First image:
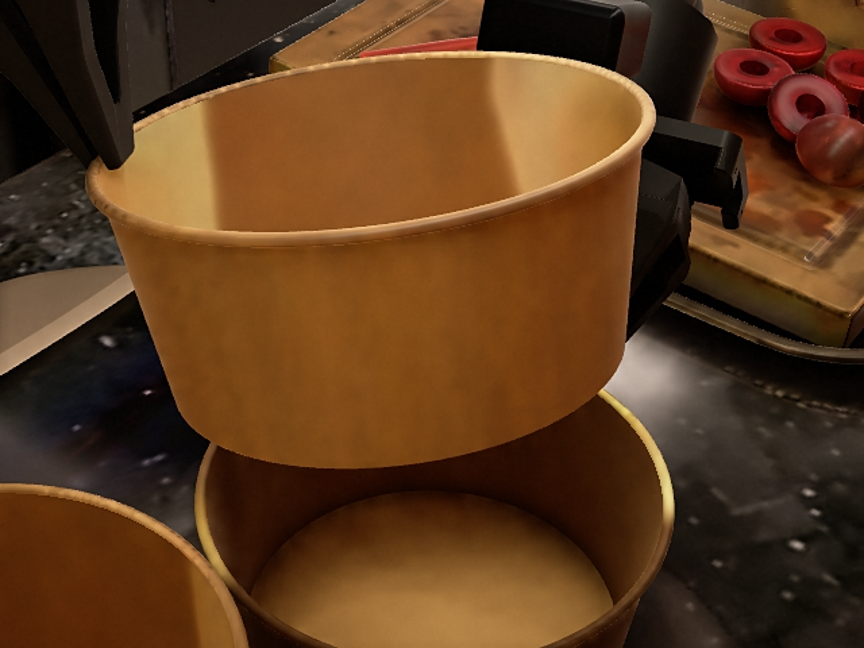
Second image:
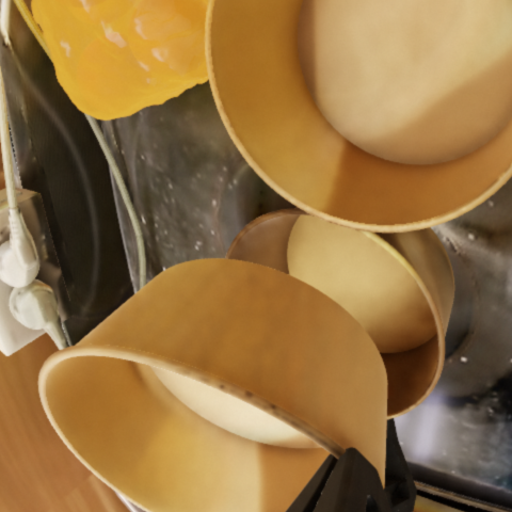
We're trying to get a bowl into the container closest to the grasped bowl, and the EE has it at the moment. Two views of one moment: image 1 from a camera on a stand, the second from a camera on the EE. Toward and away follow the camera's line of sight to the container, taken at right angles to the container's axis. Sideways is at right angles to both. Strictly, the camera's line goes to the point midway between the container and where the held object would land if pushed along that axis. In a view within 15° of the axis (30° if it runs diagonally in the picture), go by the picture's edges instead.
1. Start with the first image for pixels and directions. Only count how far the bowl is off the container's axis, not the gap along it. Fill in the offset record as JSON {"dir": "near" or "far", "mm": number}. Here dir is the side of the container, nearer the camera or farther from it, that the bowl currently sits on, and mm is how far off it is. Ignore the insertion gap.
{"dir": "near", "mm": 15}

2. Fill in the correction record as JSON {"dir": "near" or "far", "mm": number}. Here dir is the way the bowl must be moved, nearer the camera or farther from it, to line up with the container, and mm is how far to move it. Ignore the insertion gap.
{"dir": "far", "mm": 15}

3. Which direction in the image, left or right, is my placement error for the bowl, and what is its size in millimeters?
Left, 11 mm

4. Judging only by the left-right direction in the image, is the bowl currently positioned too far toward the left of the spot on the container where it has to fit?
Yes

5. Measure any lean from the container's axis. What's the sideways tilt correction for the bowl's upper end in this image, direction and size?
Right, 8°

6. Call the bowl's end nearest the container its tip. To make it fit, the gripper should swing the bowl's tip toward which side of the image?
Left

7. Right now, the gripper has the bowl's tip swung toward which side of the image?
Right

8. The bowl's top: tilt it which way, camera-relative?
Toward the camera.

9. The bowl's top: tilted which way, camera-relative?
Away from the camera.

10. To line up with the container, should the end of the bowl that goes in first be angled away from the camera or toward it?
away
